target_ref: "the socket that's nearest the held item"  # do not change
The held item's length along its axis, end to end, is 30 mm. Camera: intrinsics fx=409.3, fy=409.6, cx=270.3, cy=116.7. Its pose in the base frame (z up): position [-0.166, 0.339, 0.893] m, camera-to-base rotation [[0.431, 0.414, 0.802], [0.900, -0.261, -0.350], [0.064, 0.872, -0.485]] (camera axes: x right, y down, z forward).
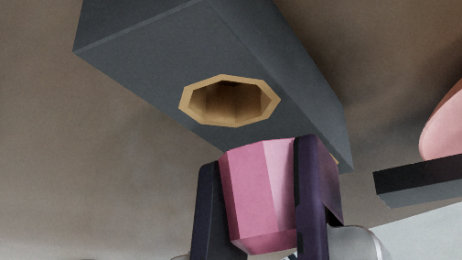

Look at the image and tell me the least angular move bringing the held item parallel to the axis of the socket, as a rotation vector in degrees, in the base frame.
[0, -14, 0]
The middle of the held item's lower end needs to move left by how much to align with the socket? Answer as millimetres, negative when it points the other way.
+11
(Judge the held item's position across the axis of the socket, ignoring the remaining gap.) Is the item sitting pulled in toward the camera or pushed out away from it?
Pulled in toward the camera, 14 mm.
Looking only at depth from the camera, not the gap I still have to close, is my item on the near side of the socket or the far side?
It's on the near side.
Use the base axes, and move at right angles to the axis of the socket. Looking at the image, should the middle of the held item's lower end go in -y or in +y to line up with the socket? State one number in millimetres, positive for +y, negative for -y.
-17
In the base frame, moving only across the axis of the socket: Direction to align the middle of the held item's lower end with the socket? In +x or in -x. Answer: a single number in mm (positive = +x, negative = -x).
+8
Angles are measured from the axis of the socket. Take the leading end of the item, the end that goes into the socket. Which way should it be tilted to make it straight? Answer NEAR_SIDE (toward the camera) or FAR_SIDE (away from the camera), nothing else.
FAR_SIDE
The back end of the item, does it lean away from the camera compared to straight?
Yes
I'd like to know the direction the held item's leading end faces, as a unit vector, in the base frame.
[-0.25, -0.01, -0.97]
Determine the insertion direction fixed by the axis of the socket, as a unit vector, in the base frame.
[0.00, 0.00, -1.00]
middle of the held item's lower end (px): (264, 150)
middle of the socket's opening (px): (229, 103)
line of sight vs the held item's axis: 78.5°
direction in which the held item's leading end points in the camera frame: [-0.18, -0.95, 0.28]
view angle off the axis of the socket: 58.9°
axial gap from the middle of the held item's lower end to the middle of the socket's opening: 27 mm
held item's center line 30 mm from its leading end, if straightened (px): (270, 248)
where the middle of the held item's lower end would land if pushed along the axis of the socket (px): (260, 81)
